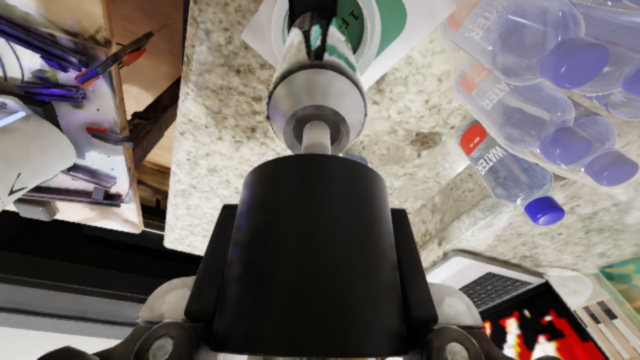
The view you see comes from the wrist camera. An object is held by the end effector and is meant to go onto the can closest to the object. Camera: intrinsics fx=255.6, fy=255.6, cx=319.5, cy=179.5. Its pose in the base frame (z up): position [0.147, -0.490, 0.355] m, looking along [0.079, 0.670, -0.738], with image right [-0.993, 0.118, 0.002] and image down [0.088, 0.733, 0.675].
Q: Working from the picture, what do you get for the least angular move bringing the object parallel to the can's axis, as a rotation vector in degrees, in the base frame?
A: [15, -3, 0]

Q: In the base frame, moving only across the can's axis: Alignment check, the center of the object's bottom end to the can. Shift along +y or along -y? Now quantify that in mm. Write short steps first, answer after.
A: Move right ≈ 0.2 mm, along [-0.99, 0.14, 0.00]
Move to the far side ≈ -4.5 mm, along [0.14, 0.99, 0.00]
y: 0.2 × 0.14 + -4.5 × 0.99 = -4.4 mm
=> -y, 4.4 mm

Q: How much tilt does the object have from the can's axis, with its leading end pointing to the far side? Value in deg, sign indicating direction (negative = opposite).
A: -16

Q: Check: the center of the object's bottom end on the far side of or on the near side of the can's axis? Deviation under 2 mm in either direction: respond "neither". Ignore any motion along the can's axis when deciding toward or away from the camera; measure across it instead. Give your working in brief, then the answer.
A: Leading end at (315, 195), can at (316, 154)
Gap along the axis ≈ 19.1 mm
Pushed straight on, it lands at (315, 163)
Its miss has a component of 8.6 px to the far side
Scale that way ≈ 1.91 px/mm
Offset = 8.6 / 1.91 = 4.5 mm
=> Far side

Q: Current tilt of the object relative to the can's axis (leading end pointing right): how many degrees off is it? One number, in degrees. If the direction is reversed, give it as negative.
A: 1

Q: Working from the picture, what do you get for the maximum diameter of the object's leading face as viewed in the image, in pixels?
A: 144 px

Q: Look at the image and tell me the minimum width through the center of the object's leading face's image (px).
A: 70 px

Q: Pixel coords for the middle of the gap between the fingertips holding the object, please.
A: (314, 215)

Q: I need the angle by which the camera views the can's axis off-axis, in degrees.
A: 37 degrees

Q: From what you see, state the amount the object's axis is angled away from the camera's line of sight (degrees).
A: 62 degrees

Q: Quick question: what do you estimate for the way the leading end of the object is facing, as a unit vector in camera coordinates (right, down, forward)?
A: [0.02, -0.85, 0.53]

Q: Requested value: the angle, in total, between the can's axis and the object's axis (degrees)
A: 16 degrees
